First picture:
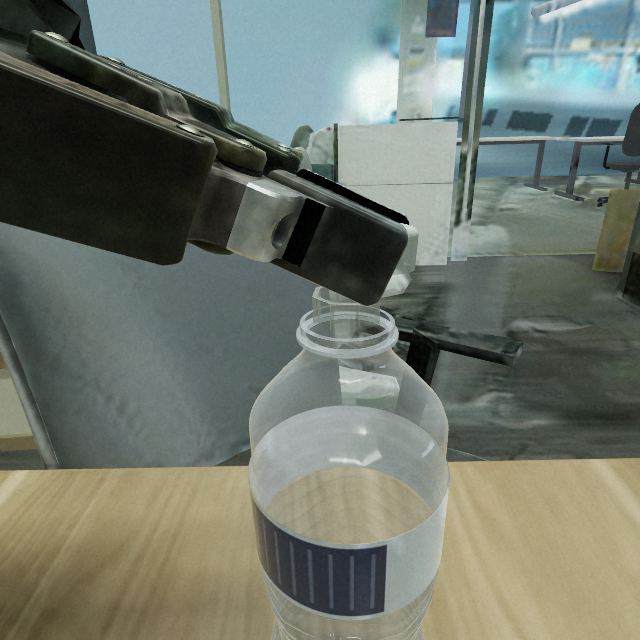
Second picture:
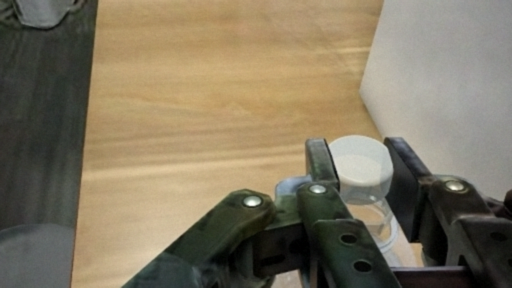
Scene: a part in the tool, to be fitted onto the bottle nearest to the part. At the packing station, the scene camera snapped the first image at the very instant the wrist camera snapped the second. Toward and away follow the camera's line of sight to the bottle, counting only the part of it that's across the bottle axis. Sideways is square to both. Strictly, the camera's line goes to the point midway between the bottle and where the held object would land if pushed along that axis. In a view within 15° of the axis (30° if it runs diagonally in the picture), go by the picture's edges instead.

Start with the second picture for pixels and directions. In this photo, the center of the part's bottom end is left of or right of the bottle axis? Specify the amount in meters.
0.0073 m left
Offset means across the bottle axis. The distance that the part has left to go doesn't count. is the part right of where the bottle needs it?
no
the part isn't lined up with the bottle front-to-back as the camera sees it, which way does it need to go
forward, toward the camera
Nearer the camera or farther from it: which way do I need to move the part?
Nearer the camera.
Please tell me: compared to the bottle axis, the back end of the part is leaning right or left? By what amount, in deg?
6° left
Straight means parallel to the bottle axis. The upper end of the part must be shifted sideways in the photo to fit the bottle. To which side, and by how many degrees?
Right, 6°
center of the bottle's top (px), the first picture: (346, 292)
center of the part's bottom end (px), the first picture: (370, 264)
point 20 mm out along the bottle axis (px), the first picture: (346, 221)
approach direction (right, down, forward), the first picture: [0.03, 0.92, 0.39]
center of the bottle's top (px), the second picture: (368, 203)
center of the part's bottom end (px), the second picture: (355, 178)
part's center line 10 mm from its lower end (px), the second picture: (358, 159)
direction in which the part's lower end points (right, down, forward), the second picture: [0.04, 0.73, 0.68]
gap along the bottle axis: 0.0068 m
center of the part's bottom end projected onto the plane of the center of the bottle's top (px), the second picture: (351, 189)
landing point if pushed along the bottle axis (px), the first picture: (369, 287)
